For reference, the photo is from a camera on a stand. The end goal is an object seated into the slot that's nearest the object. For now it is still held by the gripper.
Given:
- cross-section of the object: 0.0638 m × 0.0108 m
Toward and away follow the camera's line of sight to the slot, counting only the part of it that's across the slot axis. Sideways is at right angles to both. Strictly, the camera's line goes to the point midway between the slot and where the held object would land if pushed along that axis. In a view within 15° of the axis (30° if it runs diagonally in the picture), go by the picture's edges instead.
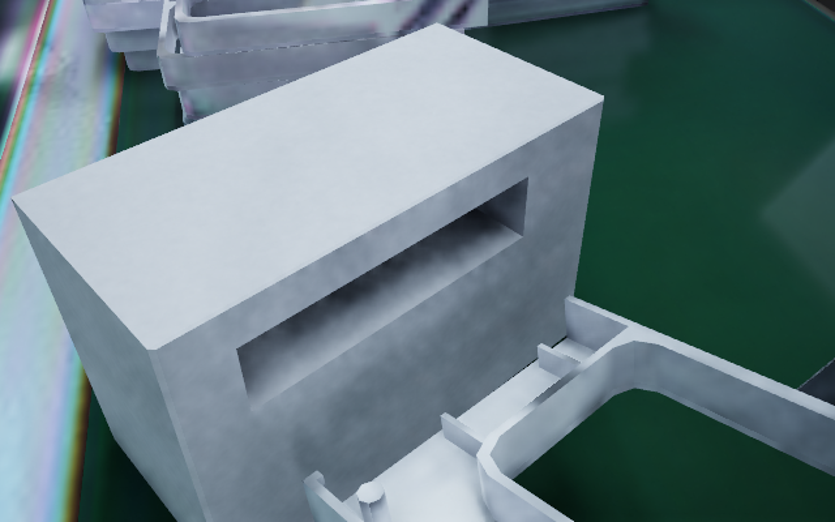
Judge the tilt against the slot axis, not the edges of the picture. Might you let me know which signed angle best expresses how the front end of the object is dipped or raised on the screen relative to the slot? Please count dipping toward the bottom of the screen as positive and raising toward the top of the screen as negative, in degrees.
+7°
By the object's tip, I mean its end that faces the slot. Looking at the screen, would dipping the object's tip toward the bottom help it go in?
No
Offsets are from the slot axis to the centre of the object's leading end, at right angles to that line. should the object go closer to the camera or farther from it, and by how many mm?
closer to the camera, 8 mm
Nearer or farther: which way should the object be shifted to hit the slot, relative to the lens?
Nearer
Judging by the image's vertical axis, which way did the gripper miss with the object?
Down
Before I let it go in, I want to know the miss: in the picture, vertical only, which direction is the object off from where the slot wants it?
Down
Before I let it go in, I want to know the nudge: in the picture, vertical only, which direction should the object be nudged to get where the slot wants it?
Up
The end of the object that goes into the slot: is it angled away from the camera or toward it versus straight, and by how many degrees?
Away from the camera, 11°
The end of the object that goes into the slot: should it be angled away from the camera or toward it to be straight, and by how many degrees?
Toward the camera, 11°
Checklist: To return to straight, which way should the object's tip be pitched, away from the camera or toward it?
The tip should be pitched 11° toward the camera.
